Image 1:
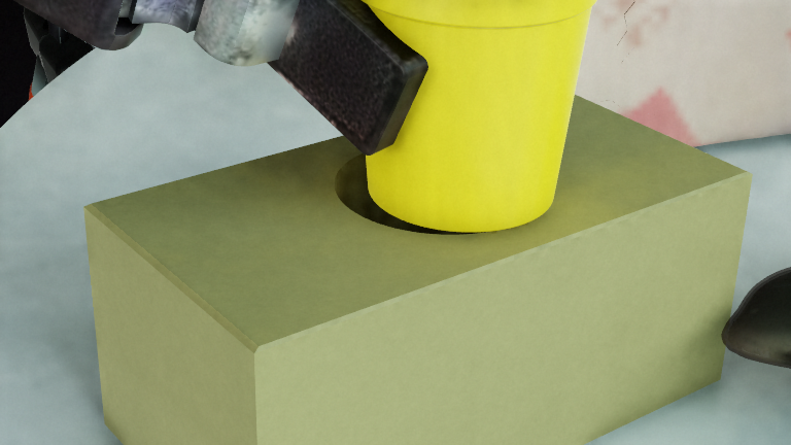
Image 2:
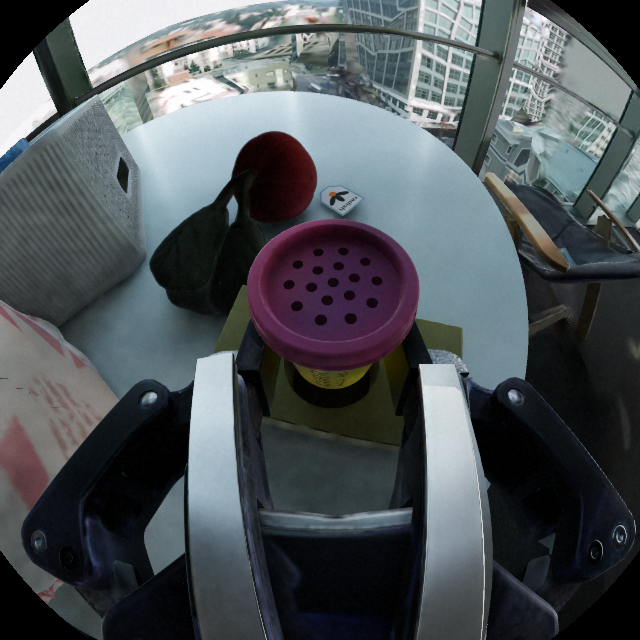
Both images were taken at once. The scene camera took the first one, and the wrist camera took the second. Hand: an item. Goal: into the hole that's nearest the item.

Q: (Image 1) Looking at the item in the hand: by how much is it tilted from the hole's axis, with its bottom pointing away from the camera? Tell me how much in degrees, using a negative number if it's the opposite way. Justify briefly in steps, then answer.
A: Bottom at [460, 189]
30 mm back along its center line: [469, 45]
If it were straight, that would be at [467, 45]
The difference has a component of 0.3 px closer to the camera
At about 1.8 px/mm, that's 0.3 / 1.8 = 0.2 mm
Its back end leans asin(0.2 / 30) = 0° that way
Final answer: 0
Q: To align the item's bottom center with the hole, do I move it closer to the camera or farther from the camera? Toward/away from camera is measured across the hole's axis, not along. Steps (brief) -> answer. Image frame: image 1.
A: Image 1: bottom at [460, 189], hole at [442, 184]
Image 2: bottom at [332, 350], hole at [331, 360]
Let g be the gap along the axis, d the offset away from image 1's camera, and s the offset to the right in image 1
s ≈ 3.6 mm
In image 1 it looks -1.0 mm out along the axis: 0.9 g + 0.43 d = -1.0
In image 2 it looks 0.3 mm across the axis (right is positive): -0.78 d - 0.62 s = 0.3
Solving: g = 0.4 mm, d = -3.2 mm
Final answer: farther
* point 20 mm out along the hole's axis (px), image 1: [446, 90]
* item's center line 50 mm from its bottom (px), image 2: [333, 284]
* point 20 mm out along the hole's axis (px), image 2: [332, 342]
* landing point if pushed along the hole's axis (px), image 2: [332, 350]
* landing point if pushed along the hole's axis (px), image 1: [460, 192]
